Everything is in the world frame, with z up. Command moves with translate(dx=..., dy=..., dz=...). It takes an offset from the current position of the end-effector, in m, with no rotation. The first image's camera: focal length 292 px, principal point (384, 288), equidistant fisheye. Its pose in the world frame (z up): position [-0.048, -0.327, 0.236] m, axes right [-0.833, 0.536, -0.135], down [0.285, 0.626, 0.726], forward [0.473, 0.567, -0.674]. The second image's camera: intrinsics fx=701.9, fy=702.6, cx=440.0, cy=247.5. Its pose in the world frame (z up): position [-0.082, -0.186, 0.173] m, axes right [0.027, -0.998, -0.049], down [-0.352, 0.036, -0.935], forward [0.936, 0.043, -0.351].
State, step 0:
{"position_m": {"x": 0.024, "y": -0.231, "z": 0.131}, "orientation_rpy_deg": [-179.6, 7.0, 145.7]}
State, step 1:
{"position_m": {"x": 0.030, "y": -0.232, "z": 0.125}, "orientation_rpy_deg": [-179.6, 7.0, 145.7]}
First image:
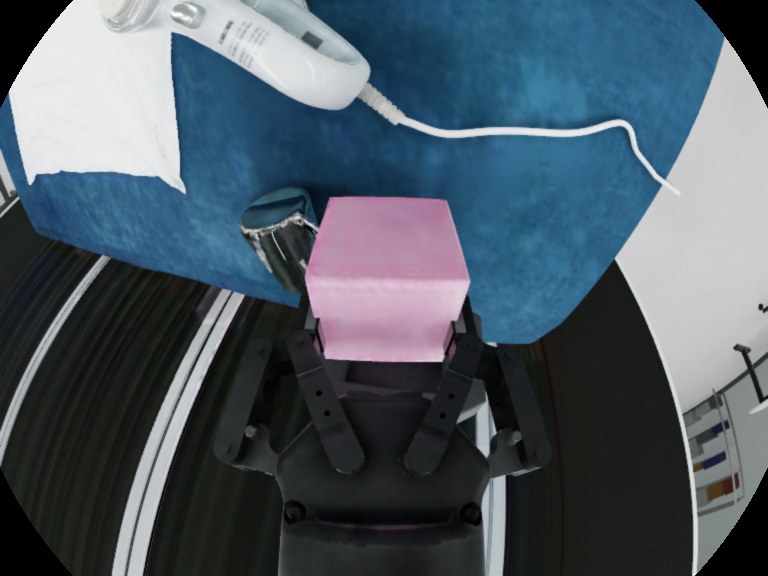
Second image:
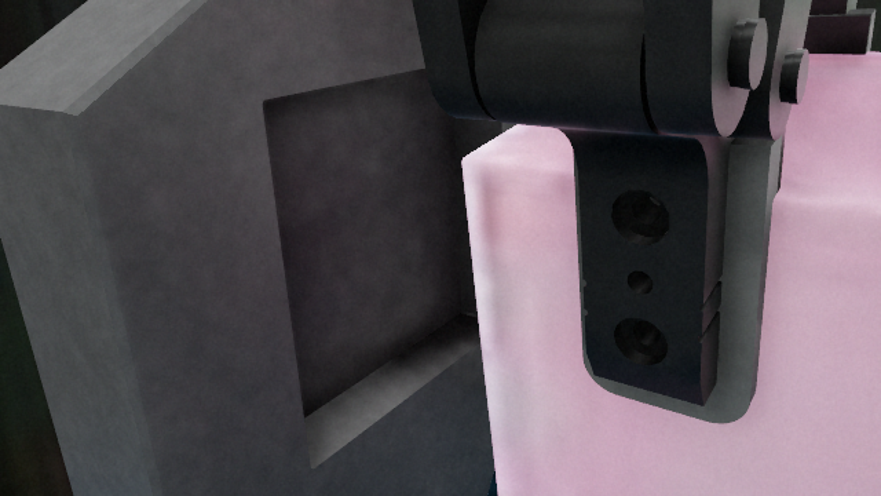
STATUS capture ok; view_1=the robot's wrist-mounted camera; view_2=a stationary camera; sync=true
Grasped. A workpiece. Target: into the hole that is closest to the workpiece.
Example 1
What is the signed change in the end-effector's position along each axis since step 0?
{"x": 0.006, "y": -0.001, "z": -0.006}
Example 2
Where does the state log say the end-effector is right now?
{"x": 0.030, "y": -0.232, "z": 0.125}
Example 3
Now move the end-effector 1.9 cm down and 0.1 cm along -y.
translate(dx=0.000, dy=-0.001, dz=-0.019)
